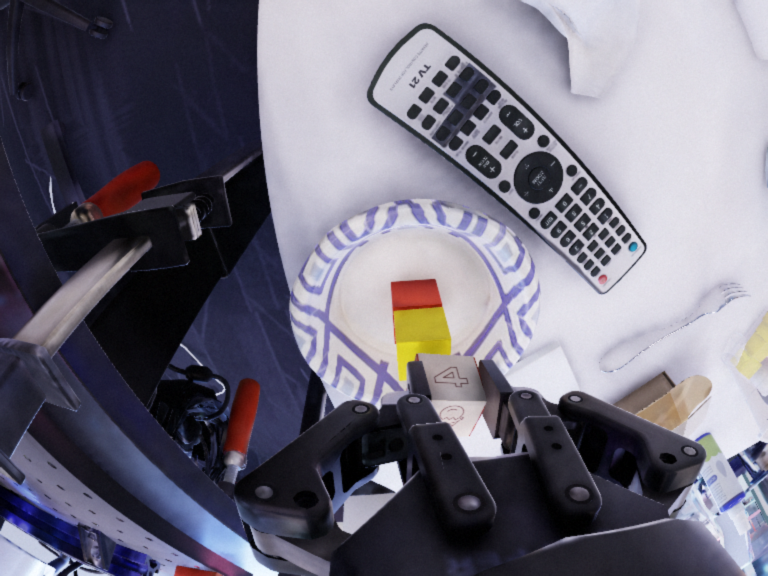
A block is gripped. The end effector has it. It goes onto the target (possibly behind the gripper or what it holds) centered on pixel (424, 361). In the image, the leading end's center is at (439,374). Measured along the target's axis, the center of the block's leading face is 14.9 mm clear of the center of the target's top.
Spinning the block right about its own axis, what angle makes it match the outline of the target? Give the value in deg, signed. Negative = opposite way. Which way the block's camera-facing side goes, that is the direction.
-13
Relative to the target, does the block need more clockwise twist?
No.
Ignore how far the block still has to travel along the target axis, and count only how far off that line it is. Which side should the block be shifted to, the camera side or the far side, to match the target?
The far side, 4 mm.
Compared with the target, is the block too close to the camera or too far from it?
Too close
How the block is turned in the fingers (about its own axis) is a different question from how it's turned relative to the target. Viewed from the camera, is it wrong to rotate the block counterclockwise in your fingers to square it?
No
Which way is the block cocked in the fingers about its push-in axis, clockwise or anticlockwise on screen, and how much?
clockwise, 8°
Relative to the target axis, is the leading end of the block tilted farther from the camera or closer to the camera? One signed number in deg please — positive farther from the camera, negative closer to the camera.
0
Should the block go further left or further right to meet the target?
left
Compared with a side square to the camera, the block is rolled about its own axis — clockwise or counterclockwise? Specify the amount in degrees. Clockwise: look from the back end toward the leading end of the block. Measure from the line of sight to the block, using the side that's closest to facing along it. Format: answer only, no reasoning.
Clockwise, 22 degrees
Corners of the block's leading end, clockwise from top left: (415,352), (474,355), (459,393), (405,390)
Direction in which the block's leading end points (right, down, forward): [-0.04, -0.55, 0.84]
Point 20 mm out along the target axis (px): (428,388)
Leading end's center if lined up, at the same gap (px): (427,381)
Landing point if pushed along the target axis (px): (435,354)
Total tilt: 1 degree
